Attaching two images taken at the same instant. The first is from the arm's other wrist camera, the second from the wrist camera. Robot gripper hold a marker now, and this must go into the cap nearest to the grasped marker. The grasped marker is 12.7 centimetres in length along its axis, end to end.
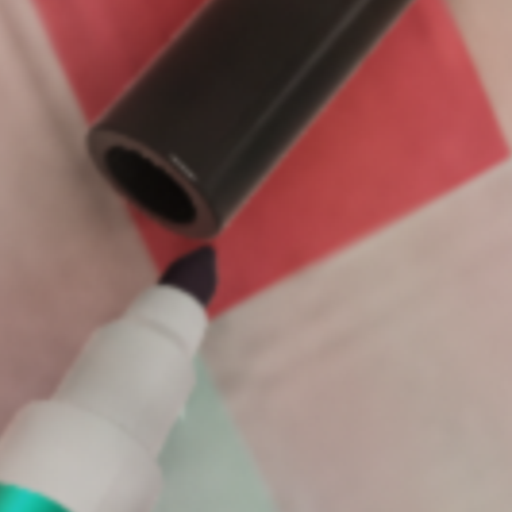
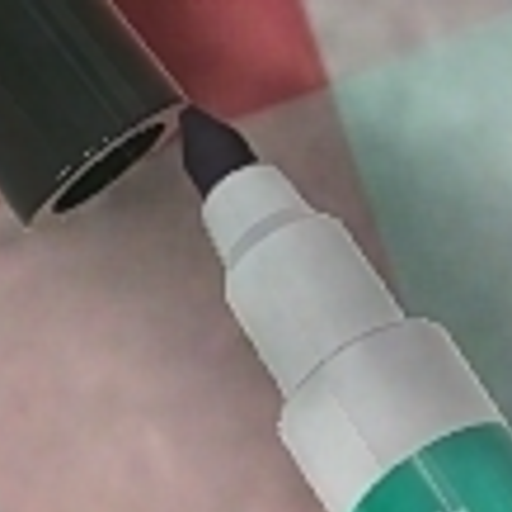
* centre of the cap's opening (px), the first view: [149, 185]
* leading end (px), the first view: [209, 249]
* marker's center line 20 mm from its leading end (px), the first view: [118, 400]
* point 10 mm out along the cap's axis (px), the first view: [82, 262]
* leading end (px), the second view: [186, 110]
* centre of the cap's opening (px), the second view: [109, 168]
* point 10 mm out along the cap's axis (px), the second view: [189, 274]
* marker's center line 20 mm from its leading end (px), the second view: [318, 315]
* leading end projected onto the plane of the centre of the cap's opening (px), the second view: [178, 101]
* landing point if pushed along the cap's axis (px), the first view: [215, 242]

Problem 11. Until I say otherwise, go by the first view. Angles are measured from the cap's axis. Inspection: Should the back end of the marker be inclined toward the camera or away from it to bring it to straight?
The back end should be inclined 20° away from the camera.

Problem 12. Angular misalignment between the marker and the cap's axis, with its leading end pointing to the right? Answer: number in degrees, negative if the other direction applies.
-8

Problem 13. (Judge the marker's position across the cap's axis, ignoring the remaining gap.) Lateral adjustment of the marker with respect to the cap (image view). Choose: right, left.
Left

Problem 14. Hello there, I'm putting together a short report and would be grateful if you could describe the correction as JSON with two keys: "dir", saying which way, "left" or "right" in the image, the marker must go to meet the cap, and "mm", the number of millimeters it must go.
{"dir": "left", "mm": 8}

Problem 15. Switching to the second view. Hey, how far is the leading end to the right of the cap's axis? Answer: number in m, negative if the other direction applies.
0.007

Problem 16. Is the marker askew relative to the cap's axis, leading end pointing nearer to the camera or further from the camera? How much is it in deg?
21° further

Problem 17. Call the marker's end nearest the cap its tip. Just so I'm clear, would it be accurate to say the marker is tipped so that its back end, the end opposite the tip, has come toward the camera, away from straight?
Yes
